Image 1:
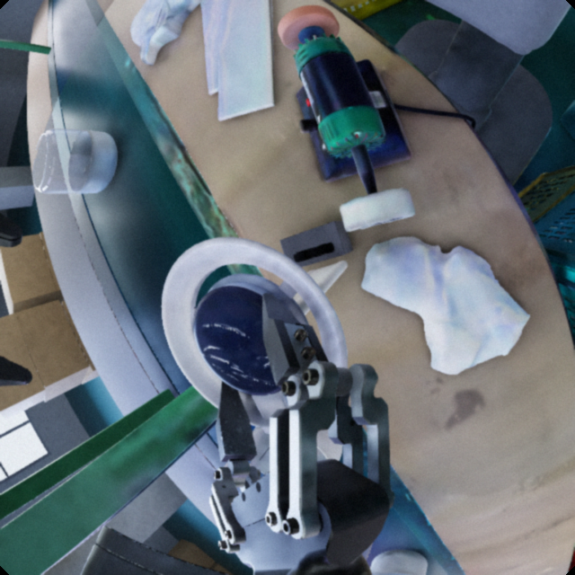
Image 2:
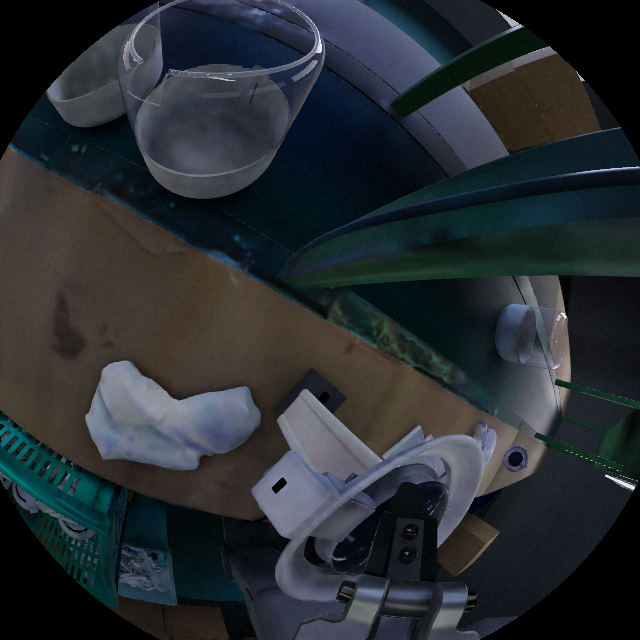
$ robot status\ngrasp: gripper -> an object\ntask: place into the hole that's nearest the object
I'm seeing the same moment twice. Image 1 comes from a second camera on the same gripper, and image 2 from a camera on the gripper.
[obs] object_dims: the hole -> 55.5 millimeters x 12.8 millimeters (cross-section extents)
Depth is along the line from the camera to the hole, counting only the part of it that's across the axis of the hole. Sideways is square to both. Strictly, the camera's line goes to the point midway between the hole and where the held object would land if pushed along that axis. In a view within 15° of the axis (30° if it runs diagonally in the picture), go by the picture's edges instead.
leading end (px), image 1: [327, 269]
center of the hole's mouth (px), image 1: [313, 252]
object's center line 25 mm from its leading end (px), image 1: [321, 274]
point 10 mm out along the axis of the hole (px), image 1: [310, 253]
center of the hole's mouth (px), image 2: [313, 410]
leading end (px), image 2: [293, 406]
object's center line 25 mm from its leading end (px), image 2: [299, 415]
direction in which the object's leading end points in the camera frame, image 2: [-0.37, -0.07, 0.93]
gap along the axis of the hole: 1.3 mm
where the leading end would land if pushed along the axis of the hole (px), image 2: [292, 406]
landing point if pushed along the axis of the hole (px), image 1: [327, 269]
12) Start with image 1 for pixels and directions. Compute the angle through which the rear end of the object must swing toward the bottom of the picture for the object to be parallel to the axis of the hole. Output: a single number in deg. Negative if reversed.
-4.2
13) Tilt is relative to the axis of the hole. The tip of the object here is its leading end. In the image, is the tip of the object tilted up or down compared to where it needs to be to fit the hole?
up
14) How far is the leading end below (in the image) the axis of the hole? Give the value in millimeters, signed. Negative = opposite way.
26.2
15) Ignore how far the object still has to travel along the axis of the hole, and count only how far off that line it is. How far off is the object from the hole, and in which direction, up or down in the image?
26.2 mm down
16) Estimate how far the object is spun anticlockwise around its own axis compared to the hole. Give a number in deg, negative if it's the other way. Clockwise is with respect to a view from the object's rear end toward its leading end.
1.5
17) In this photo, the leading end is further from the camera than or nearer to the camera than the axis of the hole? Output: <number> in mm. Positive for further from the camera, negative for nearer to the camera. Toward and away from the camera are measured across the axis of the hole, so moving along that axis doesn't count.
-8.3
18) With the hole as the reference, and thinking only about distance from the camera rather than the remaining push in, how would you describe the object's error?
Closer to the camera than the target
